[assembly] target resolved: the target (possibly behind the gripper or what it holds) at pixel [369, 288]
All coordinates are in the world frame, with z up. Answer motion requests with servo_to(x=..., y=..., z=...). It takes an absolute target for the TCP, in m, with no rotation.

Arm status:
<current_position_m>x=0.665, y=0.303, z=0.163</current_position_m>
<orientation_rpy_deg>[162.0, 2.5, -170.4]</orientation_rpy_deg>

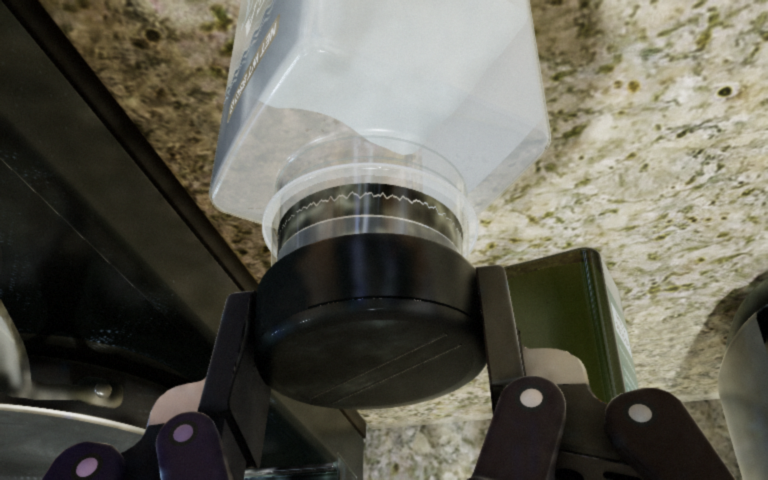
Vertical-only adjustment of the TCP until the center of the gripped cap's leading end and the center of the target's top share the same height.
servo_to(x=0.665, y=0.303, z=0.161)
